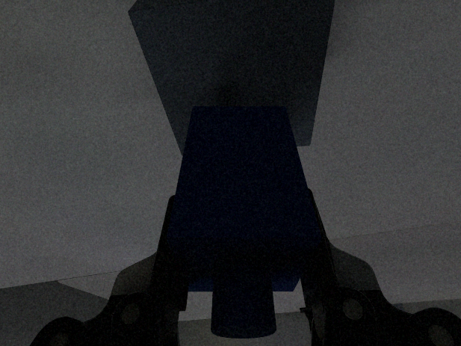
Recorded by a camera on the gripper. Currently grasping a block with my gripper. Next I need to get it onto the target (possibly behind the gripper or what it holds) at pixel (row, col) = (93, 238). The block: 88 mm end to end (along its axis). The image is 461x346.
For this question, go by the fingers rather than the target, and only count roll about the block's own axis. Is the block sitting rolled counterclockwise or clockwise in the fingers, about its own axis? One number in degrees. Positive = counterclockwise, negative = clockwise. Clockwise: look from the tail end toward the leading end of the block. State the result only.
-5
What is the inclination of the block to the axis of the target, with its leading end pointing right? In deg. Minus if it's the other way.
0
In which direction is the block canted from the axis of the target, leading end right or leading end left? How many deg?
0 degrees
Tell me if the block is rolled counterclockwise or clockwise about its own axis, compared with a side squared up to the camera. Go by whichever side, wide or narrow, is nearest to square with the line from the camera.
Clockwise
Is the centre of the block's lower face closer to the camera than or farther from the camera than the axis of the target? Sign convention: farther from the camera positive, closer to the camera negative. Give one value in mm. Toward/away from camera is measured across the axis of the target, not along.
14.0
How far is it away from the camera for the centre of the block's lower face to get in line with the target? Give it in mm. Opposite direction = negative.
-14.0
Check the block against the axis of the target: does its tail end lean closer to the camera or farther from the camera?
Closer
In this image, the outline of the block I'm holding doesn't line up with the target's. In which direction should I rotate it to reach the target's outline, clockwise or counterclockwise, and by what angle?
Counterclockwise, 7°.
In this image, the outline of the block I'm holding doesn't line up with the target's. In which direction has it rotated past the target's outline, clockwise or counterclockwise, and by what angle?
Clockwise, 7°.
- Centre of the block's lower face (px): (238, 142)
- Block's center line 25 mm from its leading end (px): (239, 176)
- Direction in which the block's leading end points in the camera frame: [0.00, -0.74, 0.67]
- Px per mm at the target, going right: 1.8
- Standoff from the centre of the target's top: 25.4 mm
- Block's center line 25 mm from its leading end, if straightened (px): (239, 178)
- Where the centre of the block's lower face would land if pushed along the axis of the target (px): (237, 114)
